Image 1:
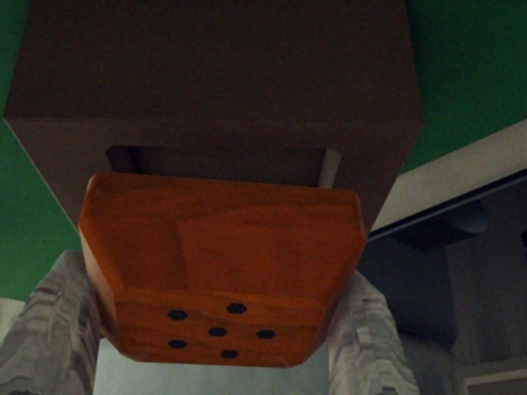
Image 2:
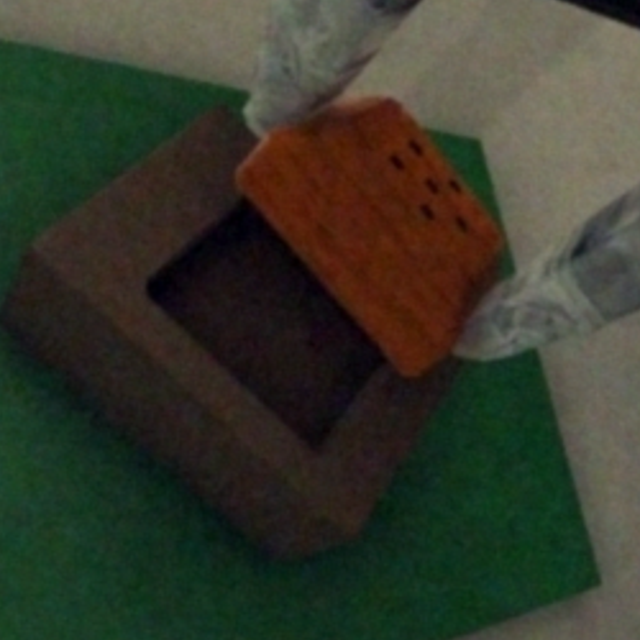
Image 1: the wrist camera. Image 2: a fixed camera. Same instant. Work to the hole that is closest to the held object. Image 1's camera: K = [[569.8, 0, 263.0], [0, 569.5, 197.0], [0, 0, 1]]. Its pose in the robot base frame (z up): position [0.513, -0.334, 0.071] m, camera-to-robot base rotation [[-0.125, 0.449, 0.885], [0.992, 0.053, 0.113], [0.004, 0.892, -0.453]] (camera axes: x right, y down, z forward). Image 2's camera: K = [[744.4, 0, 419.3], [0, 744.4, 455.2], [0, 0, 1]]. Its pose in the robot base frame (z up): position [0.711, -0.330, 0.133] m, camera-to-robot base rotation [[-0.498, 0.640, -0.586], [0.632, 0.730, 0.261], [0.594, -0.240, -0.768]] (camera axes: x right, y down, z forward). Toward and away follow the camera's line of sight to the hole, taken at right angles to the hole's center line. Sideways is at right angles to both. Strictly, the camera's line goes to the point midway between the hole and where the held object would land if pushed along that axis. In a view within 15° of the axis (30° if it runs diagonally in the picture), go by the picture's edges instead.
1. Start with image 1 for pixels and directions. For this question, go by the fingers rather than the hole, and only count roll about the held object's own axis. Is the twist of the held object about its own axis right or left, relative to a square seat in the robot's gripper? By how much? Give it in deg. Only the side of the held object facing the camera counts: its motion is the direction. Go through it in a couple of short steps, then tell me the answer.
Across its leading end, its midline runs from (103, 232) to (335, 247)
Square in the fingers, that would run from (104, 234) to (335, 245)
So it's rolled about 1° right
Final answer: 1° right
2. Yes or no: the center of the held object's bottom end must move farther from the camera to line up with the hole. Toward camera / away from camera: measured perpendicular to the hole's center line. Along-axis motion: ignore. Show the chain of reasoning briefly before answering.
Image 1: leading end at (221, 240), hole at (226, 192)
Image 2: leading end at (360, 251), hole at (291, 318)
Let g be the gap along the axis, d the offset away from image 1's camera, and s the offset to the right in image 1
s ≈ -0.6 mm
In image 1 it looks 8.9 mm out along the axis: 0.89 g + 0.46 d = 8.9
In image 2 it looks 17.6 mm out along the axis: 0.6 g - 0.8 d + 0.06 s = 17.6
Solving: g = 15.4 mm, d = -10.5 mm
Final answer: Yes
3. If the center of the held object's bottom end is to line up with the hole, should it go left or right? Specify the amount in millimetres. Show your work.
Leading end at (221, 240), hole at (226, 192)
Gap along the axis ≈ 15.4 mm
Pushed straight in, it lands at (223, 168)
Its miss has a component of 2.8 px left
Scale that way ≈ 4.86 px/mm
Offset = 2.8 / 4.86 = 0.6 mm
Final answer: 0.6 mm right
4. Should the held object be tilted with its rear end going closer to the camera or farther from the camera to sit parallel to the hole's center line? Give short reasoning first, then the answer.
If it were straight, the held object would be seen about 67° from end-on
It's seen about 52° from end-on
Its rear end leans 67 - 52 = 15° closer to the camera, so its leading end points farther from the camera
Final answer: Farther
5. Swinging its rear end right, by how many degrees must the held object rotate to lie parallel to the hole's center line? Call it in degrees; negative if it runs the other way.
1
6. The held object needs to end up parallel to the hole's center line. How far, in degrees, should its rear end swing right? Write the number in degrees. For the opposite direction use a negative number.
1
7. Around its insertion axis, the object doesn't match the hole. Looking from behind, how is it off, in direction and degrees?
Clockwise by 5°
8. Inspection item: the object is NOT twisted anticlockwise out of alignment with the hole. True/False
True
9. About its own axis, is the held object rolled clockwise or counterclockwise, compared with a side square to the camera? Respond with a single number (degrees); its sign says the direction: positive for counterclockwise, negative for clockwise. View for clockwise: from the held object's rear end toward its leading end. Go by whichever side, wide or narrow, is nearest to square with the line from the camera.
-2
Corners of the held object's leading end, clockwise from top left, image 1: (94, 164), (357, 184), (317, 296), (111, 285)
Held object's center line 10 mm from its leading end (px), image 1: (219, 285)
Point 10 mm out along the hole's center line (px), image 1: (224, 235)
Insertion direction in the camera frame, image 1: [0.00, -0.89, 0.45]
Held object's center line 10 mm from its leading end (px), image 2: (396, 218)
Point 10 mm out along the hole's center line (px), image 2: (317, 297)
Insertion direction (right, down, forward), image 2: [-0.59, 0.24, 0.77]
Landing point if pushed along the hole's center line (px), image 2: (319, 286)
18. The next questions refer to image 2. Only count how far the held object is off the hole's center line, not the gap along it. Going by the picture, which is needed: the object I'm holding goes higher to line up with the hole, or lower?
lower
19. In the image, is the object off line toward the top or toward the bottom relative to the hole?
Toward the top
